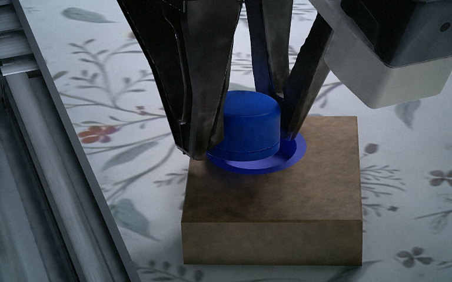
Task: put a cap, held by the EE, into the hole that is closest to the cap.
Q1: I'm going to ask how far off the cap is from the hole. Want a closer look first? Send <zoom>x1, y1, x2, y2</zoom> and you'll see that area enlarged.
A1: <zoom>160, 30, 350, 220</zoom>
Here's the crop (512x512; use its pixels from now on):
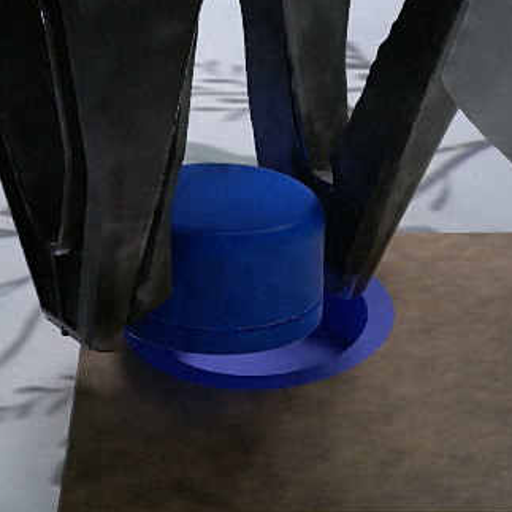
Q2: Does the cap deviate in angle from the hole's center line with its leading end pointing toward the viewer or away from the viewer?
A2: Toward
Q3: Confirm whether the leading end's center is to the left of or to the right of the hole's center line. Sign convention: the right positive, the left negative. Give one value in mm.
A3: -5.9
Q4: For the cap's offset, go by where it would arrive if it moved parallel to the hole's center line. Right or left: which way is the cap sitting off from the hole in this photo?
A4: left
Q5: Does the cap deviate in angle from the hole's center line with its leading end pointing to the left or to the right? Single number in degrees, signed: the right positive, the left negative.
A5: -3.9
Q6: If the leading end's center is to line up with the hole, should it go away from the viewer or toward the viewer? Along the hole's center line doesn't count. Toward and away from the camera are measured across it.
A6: Away
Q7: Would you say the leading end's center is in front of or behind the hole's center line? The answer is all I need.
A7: In front
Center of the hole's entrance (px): (257, 315)
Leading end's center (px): (215, 310)
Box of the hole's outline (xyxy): [146, 257, 368, 375]
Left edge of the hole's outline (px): (146, 319)
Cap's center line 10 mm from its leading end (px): (217, 246)
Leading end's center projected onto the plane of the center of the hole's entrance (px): (216, 341)
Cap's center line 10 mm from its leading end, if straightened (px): (213, 250)
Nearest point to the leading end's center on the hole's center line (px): (256, 285)
